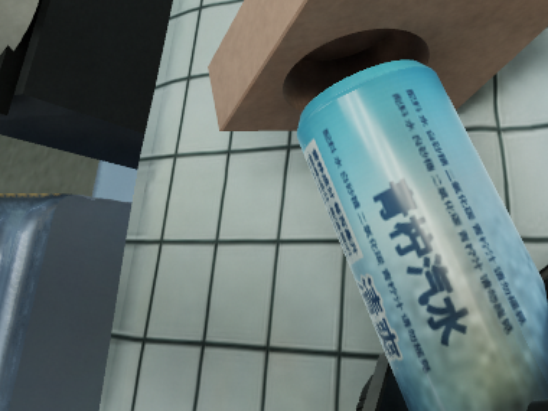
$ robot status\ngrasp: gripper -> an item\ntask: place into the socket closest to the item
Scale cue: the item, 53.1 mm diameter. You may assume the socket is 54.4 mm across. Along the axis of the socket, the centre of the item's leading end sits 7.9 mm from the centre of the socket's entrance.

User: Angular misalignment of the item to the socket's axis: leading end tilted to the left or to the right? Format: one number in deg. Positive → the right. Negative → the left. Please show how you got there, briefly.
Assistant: Leading end at (362, 94)
50 mm back along its center line: (423, 226)
If it were straight, that would be at (407, 228)
The difference has a component of 16.7 px to the right
At about 3.14 px/mm, that's 16.7 / 3.14 = 5.3 mm
Its back end leans asin(5.3 / 50) = 6° that way, so its leading end points to the left
Answer: -6
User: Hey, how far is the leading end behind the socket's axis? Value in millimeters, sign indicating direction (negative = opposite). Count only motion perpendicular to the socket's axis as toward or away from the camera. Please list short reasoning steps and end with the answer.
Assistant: Leading end at (362, 94), socket at (358, 75)
Gap along the axis ≈ 7.9 mm
Pushed straight in, it lands at (356, 75)
Its miss has a component of 0.4 px toward the viewer
Scale that way ≈ 1.38 px/mm
Offset = 0.4 / 1.38 = 0.3 mm
Answer: -0.3
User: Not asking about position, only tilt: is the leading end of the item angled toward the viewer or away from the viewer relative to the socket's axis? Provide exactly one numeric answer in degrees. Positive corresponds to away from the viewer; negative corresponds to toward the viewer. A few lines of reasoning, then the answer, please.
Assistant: If it were straight, the item would be seen about 62° from end-on
It's seen about 72° from end-on
Its back end leans 72 - 62 = 10° away from the viewer, so its leading end points toward the viewer
Answer: -10
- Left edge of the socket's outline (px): (285, 99)
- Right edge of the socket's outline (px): (429, 52)
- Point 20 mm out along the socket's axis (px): (374, 123)
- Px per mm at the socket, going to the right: 2.8
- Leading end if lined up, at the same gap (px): (364, 94)
